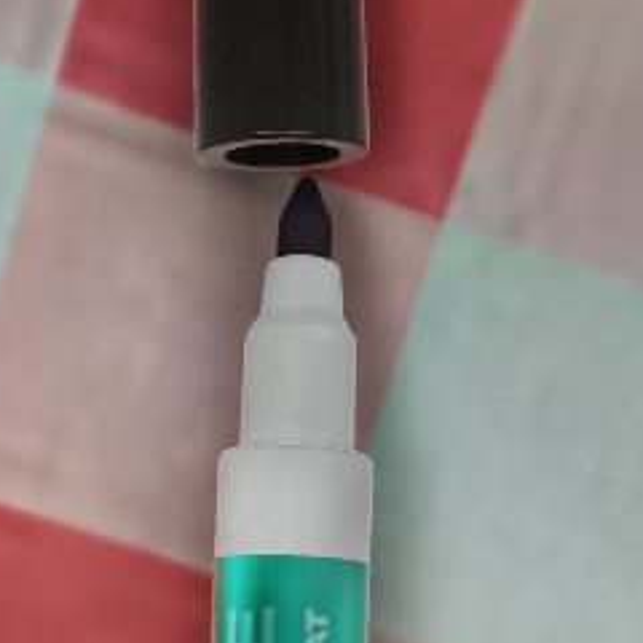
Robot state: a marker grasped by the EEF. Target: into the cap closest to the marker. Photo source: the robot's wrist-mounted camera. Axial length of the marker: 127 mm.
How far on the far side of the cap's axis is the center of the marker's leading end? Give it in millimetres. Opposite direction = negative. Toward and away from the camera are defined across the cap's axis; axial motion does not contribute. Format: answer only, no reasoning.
0.0
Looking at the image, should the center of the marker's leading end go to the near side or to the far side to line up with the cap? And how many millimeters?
0.0 mm
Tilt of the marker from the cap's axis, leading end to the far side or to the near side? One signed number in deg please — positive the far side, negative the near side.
9
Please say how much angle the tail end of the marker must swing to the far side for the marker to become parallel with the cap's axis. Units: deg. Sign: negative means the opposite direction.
9
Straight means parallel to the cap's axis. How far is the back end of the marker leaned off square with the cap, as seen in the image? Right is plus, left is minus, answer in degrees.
-3°
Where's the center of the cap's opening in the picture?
[282, 155]
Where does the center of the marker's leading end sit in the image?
[307, 178]
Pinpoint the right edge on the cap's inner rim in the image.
[340, 153]
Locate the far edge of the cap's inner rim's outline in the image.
[283, 166]
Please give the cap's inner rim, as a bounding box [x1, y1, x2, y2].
[224, 143, 340, 166]
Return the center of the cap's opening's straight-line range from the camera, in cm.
15.8 cm
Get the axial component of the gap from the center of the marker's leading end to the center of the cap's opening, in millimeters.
2.2 mm
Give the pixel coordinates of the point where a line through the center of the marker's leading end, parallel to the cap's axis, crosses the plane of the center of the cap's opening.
[306, 154]
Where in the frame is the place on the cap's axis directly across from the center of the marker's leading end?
[283, 179]
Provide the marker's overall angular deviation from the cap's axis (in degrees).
10 deg
